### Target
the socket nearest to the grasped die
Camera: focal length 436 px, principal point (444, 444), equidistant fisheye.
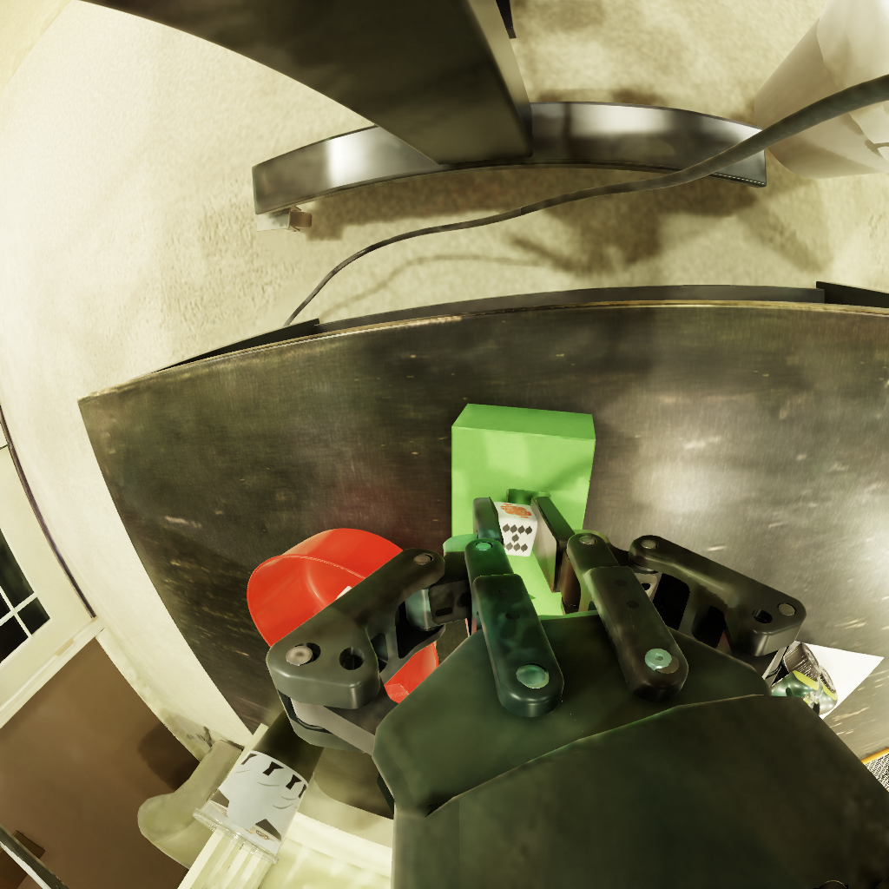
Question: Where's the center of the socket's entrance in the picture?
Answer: (526, 509)
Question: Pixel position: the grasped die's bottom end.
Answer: (508, 519)
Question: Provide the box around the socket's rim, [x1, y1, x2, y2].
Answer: [503, 488, 551, 530]
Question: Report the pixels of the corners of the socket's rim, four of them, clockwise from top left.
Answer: (506, 488), (551, 492), (546, 530), (503, 525)
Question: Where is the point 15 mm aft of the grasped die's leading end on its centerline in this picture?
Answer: (514, 537)
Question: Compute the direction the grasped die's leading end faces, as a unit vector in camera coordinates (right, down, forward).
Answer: [-0.03, -0.27, 0.96]
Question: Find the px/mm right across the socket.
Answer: 2.4
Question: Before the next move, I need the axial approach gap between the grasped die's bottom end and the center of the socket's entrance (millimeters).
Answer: 5 mm
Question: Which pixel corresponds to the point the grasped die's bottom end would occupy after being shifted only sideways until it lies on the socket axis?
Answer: (525, 516)
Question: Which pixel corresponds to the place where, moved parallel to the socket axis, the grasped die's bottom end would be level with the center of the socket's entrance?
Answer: (510, 513)
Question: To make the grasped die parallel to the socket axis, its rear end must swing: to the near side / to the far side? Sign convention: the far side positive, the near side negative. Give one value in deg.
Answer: 10
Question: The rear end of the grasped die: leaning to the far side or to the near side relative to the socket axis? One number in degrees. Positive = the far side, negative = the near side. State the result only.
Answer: -10
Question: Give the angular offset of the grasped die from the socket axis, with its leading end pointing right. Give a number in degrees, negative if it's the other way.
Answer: -16
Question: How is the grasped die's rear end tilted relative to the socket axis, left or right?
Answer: right
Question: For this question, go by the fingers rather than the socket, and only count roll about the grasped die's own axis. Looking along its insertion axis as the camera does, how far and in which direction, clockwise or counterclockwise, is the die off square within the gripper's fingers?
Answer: It's 8° clockwise off square in the fingers.
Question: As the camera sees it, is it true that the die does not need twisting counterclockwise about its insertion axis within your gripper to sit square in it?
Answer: No
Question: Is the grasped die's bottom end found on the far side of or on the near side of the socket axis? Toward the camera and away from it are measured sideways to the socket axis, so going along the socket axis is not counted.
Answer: far side
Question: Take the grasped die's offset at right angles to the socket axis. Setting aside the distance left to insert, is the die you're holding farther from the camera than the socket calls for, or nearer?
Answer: Farther
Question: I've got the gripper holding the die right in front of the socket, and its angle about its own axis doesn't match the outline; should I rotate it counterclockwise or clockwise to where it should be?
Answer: Rotate it 8° counterclockwise.
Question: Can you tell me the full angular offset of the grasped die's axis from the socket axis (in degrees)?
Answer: 18°
